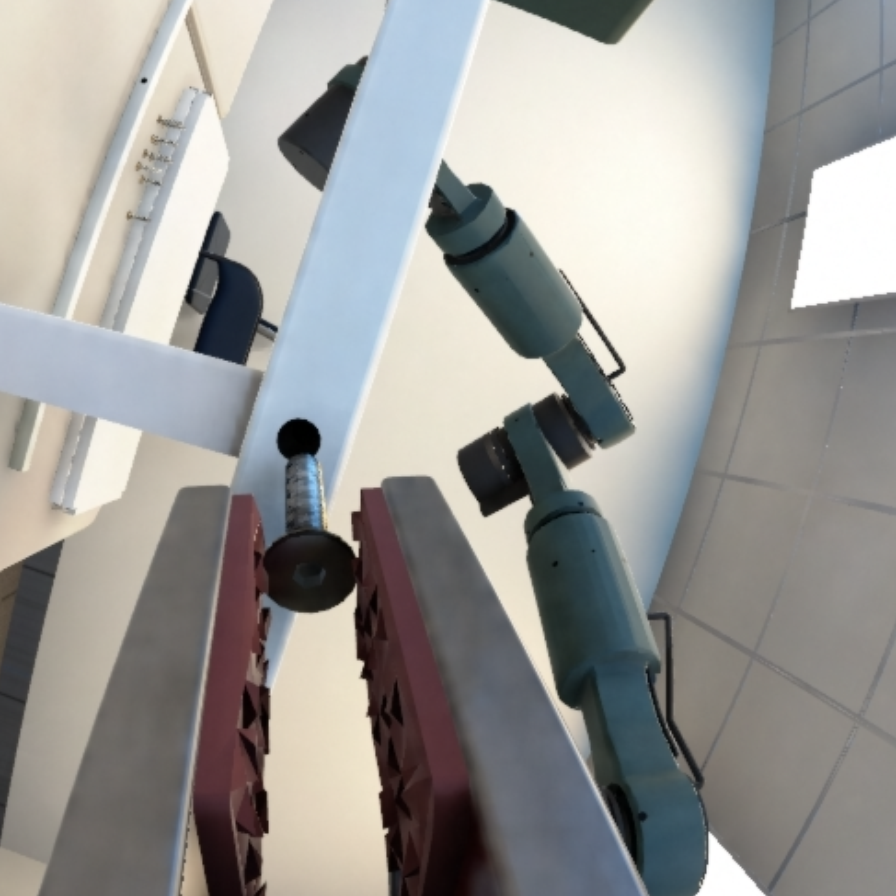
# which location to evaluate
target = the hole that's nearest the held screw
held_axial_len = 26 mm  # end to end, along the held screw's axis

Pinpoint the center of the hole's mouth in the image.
(298, 440)

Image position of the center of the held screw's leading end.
(303, 467)

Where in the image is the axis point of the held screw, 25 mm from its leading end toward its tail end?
(308, 570)

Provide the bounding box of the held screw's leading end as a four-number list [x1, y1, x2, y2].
[285, 451, 320, 483]

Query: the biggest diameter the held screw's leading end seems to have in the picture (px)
36 px

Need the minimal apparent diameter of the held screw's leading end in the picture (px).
32 px

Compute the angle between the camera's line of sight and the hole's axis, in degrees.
3°

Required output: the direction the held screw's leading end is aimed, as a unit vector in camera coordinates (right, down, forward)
[-0.01, -0.50, 0.87]

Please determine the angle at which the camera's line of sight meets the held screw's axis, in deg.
25°

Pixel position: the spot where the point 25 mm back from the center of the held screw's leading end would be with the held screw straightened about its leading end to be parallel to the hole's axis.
(301, 491)

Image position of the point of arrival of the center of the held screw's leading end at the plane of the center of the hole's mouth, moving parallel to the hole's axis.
(303, 463)

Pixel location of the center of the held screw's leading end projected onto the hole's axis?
(297, 443)

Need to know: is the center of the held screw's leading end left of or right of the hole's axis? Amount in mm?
Right, 0.7 mm

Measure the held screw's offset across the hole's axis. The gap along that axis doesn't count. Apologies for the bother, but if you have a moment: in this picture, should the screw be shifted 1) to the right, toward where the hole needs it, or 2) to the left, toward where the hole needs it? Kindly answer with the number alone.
2

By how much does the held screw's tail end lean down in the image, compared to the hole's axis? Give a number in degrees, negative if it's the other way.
20

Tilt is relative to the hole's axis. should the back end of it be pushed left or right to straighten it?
left

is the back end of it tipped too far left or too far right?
right

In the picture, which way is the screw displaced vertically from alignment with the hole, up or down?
Down

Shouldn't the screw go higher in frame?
Yes

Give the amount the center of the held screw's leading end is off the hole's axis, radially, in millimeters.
3.4 mm
